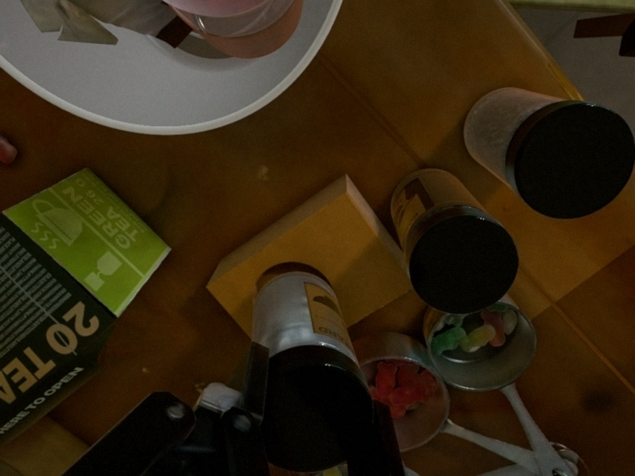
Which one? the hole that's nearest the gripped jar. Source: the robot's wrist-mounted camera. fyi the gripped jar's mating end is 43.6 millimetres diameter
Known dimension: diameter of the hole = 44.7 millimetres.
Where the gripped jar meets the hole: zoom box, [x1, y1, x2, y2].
[150, 126, 500, 476]
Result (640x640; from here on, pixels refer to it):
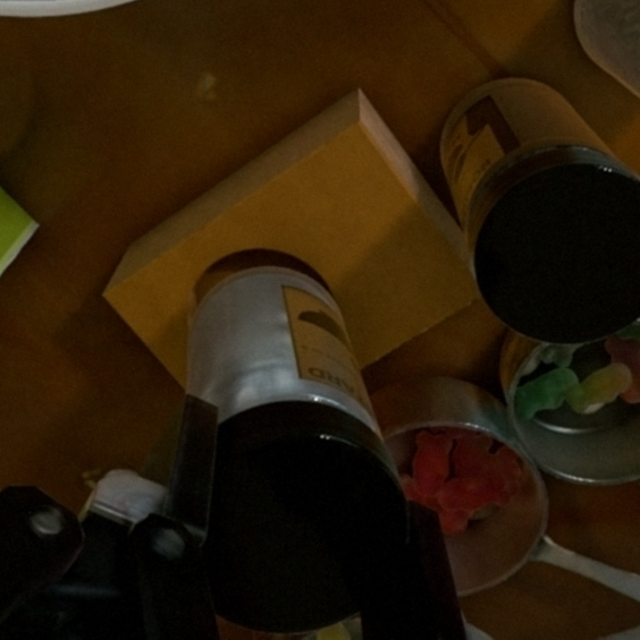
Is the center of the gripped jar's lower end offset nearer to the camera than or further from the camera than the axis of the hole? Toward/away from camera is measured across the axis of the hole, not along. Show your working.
Leading end at [266, 336], hole at [261, 317]
Gap along the axis ≈ 15.7 mm
Pushed straight in, it lands at [270, 310]
Its miss has a component of 7.9 px nearer to the camera
Scale that way ≈ 2.99 px/mm
Offset = 7.9 / 2.99 = 2.6 mm
=> nearer
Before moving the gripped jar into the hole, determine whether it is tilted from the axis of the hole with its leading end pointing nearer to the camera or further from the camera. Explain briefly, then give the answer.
Leading end at [266, 336]
50 mm back along its center line: [278, 428]
If it were straight, that would be at [248, 442]
The difference has a component of 17.0 px nearer to the camera
At about 3.68 px/mm, that's 17.0 / 3.68 = 4.6 mm
Its tail end leans asin(4.6 / 50) = 5° that way, so its leading end points further from the camera
=> further
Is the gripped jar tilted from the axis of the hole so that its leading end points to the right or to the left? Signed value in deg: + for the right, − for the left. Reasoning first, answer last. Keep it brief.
Leading end at [266, 336]
50 mm back along its center line: [278, 428]
If it were straight, that would be at [248, 442]
The difference has a component of 26.9 px to the right
At about 4.36 px/mm, that's 26.9 / 4.36 = 6.2 mm
Its tail end leans asin(6.2 / 50) = 7° that way, so its leading end points to the left
=> -7
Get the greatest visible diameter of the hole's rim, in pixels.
150
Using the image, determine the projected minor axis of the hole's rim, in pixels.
133
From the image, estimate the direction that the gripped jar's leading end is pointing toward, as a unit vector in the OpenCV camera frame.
[-0.10, -0.29, 0.95]
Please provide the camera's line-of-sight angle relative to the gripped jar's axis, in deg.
25
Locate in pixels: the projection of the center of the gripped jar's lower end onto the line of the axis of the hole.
[257, 343]
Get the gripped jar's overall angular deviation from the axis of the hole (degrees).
9
